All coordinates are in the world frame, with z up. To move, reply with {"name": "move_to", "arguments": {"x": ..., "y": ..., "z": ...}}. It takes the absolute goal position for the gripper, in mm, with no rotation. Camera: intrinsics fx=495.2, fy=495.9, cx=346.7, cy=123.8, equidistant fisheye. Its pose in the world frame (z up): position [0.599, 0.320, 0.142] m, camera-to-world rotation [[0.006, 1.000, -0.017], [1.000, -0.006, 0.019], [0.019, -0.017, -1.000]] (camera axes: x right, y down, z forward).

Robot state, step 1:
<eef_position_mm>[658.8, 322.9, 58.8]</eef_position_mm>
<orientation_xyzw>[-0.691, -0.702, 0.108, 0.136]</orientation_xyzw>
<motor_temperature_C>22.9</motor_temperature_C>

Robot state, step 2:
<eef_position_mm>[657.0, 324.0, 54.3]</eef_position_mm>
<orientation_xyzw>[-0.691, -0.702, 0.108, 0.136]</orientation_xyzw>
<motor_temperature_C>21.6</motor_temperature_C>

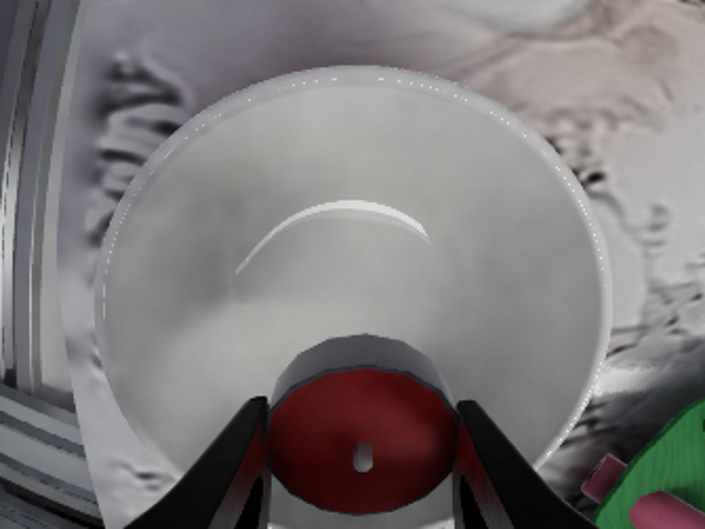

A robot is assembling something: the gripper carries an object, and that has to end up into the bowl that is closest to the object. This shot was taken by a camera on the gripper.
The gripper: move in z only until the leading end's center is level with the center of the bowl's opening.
{"name": "move_to", "arguments": {"x": 657.0, "y": 324.0, "z": 53.0}}

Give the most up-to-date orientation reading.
[-0.691, -0.702, 0.108, 0.136]
